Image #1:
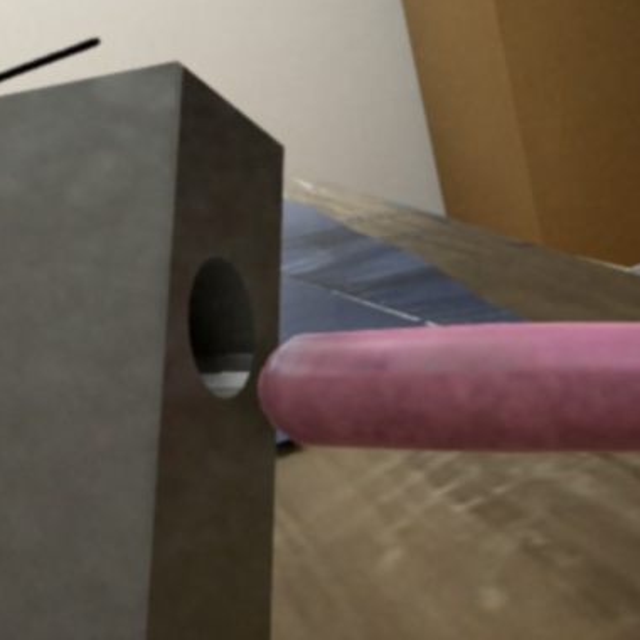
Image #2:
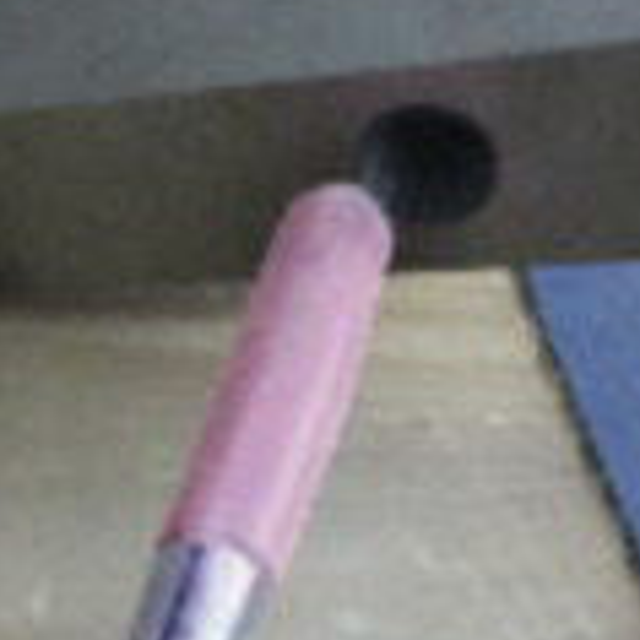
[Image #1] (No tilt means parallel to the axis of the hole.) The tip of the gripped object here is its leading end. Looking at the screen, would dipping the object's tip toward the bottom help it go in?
Yes
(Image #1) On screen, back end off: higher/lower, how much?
Lower, 2°
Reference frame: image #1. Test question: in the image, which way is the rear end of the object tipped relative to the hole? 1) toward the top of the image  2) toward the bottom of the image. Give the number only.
2
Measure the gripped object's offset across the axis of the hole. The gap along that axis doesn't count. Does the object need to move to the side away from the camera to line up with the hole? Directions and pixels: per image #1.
Yes
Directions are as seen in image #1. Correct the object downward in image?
No
